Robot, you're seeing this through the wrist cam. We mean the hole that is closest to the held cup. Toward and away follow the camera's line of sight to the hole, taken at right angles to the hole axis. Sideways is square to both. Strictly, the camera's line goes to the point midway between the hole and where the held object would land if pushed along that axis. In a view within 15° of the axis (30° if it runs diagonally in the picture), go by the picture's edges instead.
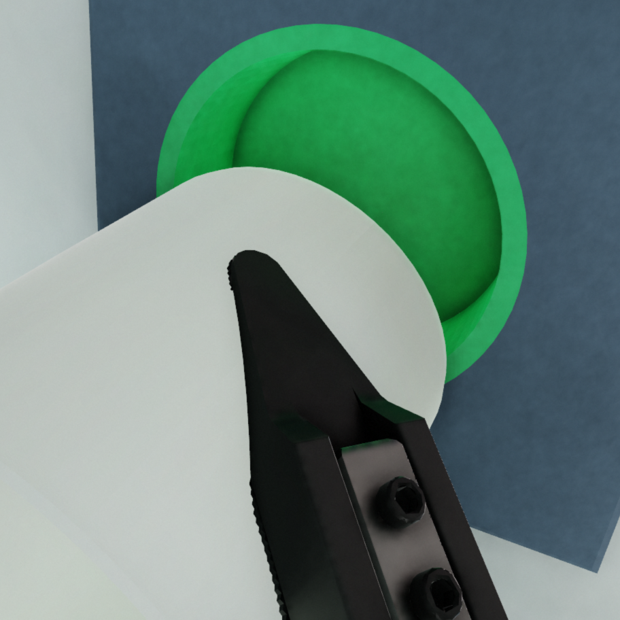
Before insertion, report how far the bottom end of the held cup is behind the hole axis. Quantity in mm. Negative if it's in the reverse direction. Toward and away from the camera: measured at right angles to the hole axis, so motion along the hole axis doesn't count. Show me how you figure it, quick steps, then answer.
Leading end at x=291, y=318, hole at x=322, y=233
Gap along the axis ≈ 9.7 mm
Pushed straight in, it lands at x=307, y=301
Its miss has a component of 57.5 px away from the viewer
Scale that way ≈ 3.67 px/mm
Offset = 57.5 / 3.67 = 15.7 mm
So: 15.7
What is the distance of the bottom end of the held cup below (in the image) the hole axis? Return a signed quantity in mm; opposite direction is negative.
9.3
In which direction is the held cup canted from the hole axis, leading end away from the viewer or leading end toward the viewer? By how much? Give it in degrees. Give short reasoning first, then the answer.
If it were straight, the held cup would be seen about 36° from end-on
It's seen about 49° from end-on
Its back end leans 49 - 36 = 13° away from the viewer, so its leading end points toward the viewer
So: 13° toward
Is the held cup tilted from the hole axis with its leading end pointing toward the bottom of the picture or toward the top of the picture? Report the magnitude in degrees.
2° up
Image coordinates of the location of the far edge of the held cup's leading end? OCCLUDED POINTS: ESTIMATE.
x=219, y=379
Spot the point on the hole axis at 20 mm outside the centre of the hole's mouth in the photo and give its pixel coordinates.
x=285, y=264
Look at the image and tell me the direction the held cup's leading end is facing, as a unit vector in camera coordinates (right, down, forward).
[0.48, -0.50, 0.72]
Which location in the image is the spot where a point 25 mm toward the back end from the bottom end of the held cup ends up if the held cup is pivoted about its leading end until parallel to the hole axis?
x=238, y=372
